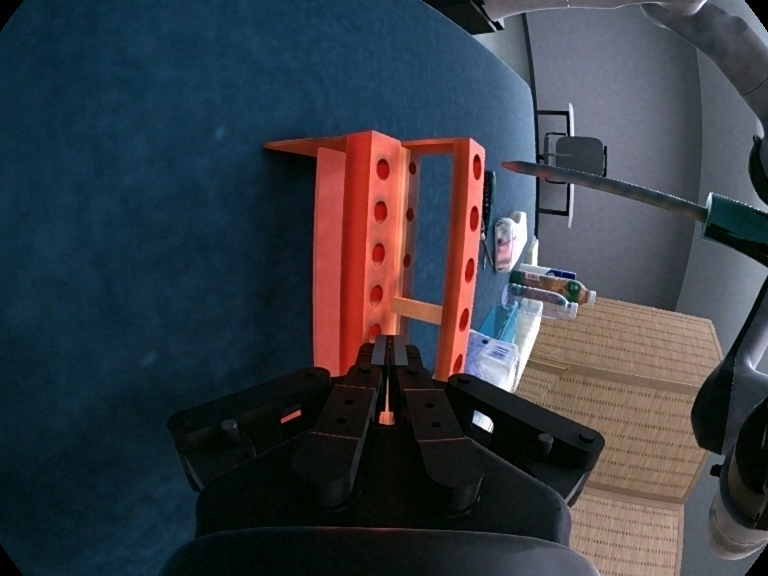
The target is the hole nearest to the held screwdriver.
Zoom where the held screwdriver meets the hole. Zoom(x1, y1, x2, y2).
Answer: zoom(460, 100, 560, 200)
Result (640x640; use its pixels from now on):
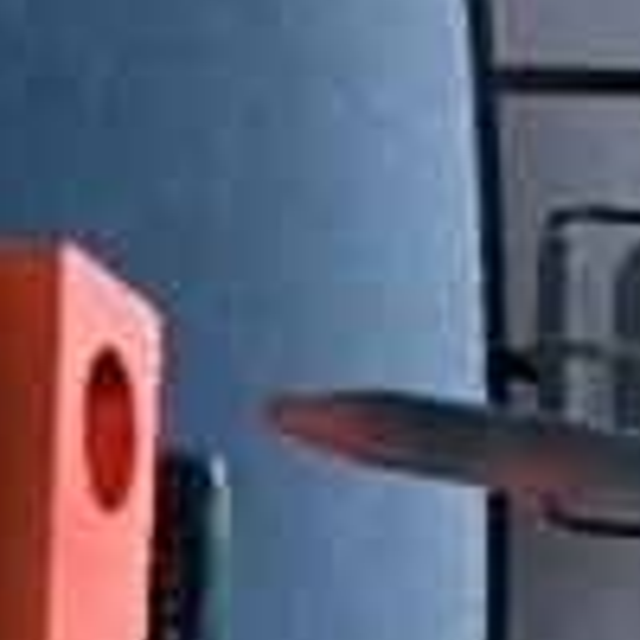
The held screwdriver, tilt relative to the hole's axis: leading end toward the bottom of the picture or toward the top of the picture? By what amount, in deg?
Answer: 6 degrees up
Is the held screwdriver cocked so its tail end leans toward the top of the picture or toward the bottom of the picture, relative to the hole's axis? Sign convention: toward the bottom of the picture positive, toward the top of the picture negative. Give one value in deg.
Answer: 6
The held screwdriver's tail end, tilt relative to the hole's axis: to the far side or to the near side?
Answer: near side
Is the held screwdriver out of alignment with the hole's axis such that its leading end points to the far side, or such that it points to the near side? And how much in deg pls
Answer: 14 degrees to the far side
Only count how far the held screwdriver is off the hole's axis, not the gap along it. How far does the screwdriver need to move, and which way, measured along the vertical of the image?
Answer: 1.7 mm toward the bottom
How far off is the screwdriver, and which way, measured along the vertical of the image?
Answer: 1.7 mm toward the top
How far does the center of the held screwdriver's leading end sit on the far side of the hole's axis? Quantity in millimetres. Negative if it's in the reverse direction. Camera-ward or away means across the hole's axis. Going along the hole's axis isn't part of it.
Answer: 2.8
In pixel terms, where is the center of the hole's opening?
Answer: (111, 431)
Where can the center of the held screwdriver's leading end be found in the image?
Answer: (267, 411)
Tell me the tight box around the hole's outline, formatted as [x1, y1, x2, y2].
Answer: [83, 348, 137, 512]
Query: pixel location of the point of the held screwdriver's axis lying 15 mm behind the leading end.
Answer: (451, 441)
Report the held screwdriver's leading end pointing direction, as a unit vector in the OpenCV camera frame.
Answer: [-0.66, -0.34, 0.68]
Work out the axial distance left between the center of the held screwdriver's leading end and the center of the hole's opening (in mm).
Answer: 11.4
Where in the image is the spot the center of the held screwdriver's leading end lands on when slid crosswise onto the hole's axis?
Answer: (258, 434)
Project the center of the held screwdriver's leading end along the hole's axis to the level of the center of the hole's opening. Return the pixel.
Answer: (123, 408)
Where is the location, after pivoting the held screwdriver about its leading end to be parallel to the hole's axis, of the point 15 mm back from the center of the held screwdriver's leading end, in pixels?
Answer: (466, 420)
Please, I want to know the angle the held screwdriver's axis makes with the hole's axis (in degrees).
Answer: 15
